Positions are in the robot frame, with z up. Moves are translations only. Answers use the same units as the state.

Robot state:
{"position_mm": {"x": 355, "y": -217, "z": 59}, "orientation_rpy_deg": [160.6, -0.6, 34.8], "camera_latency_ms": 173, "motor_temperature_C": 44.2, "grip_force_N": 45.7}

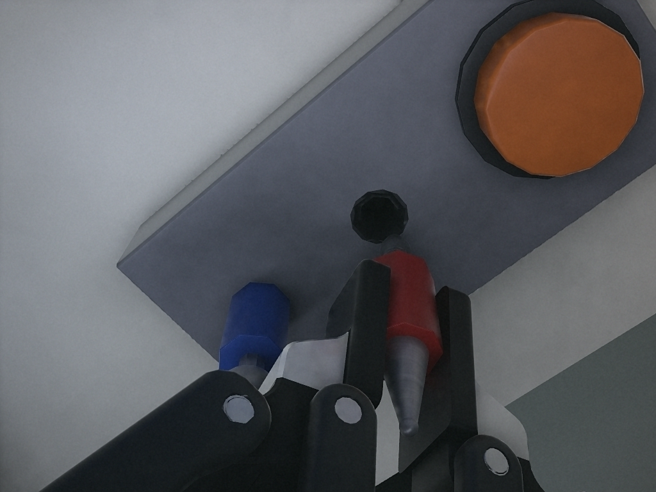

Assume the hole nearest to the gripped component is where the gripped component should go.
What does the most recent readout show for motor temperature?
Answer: 44.2 C
